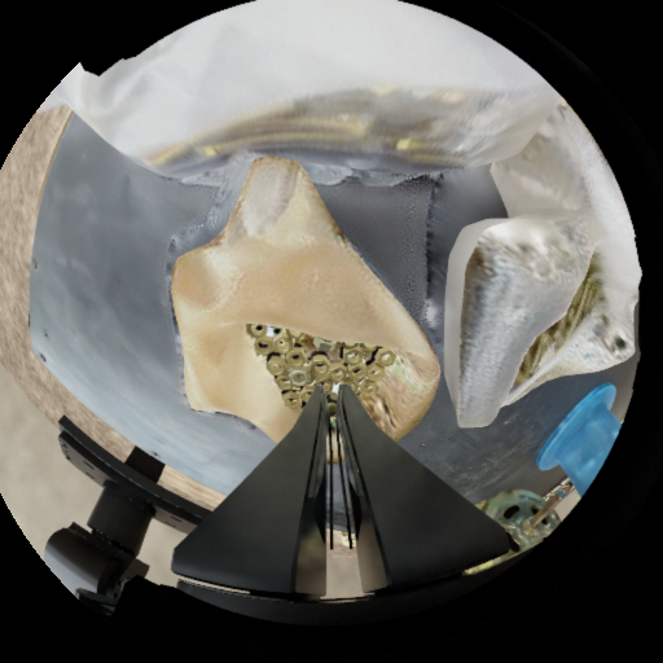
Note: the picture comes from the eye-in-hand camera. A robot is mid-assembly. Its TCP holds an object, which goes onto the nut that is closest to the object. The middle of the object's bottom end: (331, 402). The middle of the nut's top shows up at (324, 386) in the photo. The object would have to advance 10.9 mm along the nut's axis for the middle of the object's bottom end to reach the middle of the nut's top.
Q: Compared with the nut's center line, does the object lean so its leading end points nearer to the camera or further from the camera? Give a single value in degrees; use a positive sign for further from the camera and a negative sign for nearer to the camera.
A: 10.1
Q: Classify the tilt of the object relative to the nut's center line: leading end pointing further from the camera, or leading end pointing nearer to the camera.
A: Further
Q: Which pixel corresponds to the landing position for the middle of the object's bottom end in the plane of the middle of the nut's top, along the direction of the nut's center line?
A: (330, 386)
